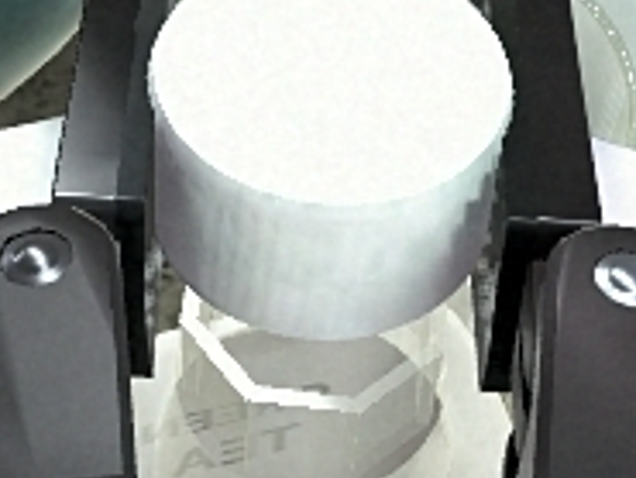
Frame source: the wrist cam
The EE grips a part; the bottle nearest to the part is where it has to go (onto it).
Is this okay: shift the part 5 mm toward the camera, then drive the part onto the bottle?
Not yet. Tilt the part's upper end 5° toward the camera, pivoting on its bottom. Then make that move, and slide it straight on.
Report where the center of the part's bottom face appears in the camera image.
[319, 199]
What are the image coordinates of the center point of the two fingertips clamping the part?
[323, 6]
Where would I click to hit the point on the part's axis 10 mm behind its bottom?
[326, 122]
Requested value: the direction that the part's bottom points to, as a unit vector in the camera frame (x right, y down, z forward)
[-0.06, 0.72, 0.69]
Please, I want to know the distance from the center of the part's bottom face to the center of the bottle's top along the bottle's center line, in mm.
7 mm
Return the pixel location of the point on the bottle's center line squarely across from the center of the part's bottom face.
[321, 246]
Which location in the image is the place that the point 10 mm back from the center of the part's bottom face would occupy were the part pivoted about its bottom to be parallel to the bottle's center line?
[324, 130]
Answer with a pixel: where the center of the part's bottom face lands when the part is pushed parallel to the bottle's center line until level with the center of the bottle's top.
[315, 243]
